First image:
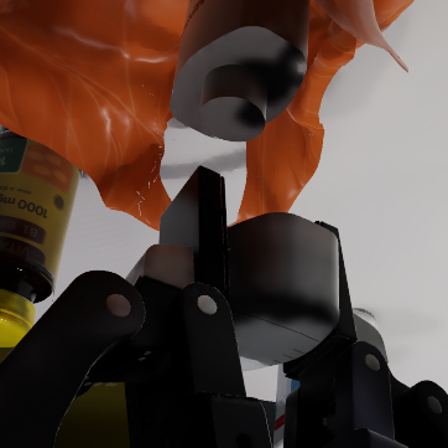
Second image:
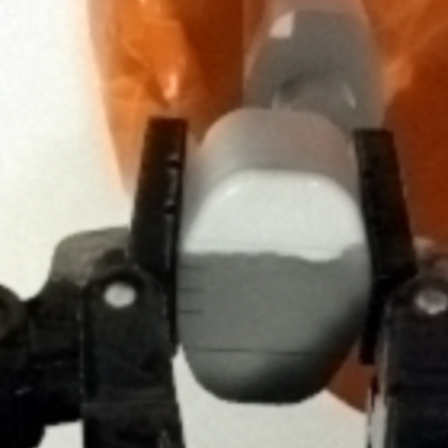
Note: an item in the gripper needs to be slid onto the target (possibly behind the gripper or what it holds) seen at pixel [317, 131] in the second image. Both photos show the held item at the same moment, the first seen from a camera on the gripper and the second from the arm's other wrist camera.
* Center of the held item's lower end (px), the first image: (257, 262)
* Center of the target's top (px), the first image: (231, 120)
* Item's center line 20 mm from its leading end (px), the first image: (252, 335)
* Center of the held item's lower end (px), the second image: (267, 226)
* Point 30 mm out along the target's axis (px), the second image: (330, 204)
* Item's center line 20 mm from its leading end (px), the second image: (271, 298)
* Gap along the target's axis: 39 mm
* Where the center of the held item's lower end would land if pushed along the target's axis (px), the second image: (261, 126)
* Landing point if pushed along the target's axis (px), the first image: (266, 139)
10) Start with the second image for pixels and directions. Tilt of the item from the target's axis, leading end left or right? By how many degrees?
0 degrees
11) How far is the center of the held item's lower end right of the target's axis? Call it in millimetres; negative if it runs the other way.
-11
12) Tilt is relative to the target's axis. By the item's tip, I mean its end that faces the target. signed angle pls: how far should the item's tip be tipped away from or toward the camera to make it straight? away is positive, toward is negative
+2°
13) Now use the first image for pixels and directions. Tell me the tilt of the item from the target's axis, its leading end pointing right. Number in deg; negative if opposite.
-1
